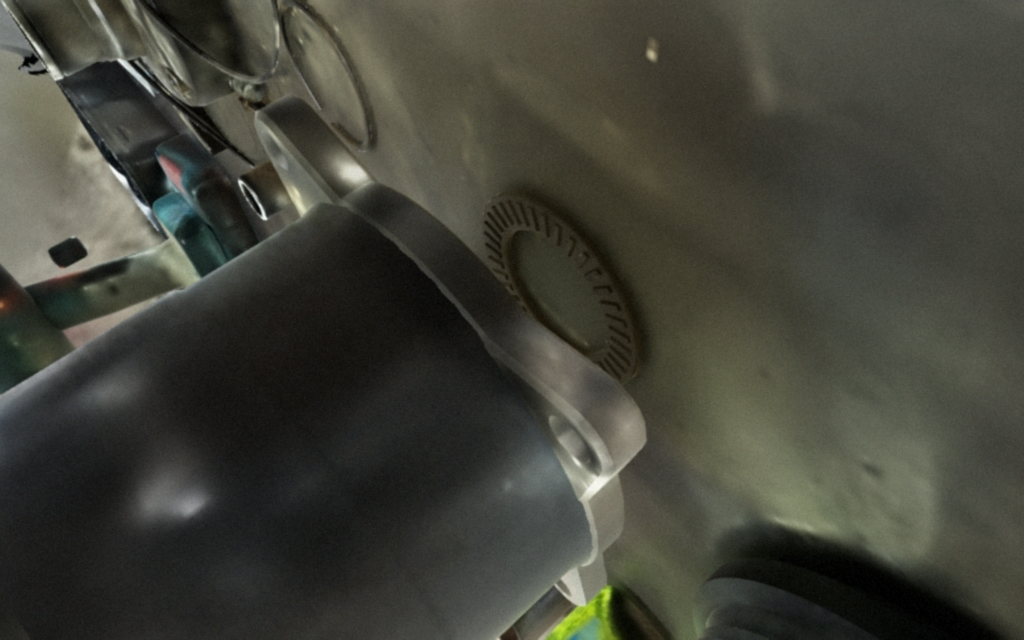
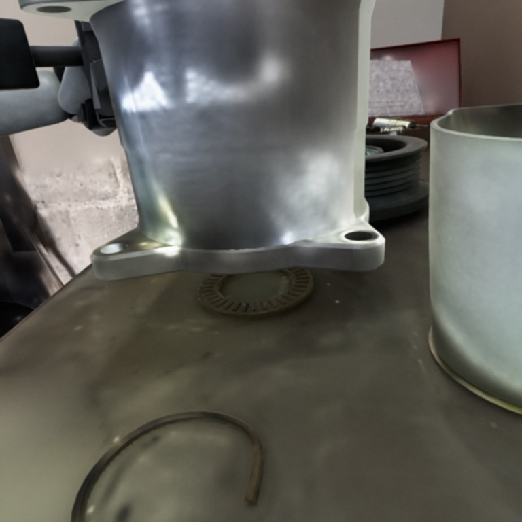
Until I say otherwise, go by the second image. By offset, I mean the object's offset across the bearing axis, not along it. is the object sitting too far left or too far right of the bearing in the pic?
too far right
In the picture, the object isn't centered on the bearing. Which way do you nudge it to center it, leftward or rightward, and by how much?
Leftward, 3 mm
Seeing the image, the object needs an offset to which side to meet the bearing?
The left
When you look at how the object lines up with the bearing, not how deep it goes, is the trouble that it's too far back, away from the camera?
No
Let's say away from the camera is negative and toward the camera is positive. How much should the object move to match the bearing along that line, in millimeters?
-2 mm
